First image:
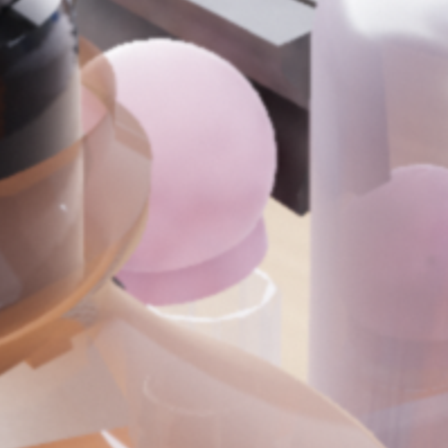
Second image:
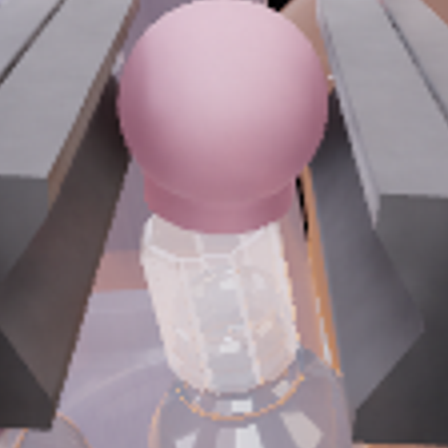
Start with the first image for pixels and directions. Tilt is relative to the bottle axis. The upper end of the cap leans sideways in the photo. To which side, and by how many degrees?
Left, 12°
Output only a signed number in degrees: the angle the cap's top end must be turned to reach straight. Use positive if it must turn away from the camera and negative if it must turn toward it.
6
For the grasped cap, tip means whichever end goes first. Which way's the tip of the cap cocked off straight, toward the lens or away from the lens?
Away
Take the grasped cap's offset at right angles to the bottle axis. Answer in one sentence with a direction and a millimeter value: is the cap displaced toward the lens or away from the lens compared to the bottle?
It is displaced 1.1 mm toward the lens.
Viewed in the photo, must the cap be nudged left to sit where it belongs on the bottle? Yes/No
No
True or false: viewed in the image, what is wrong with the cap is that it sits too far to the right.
False
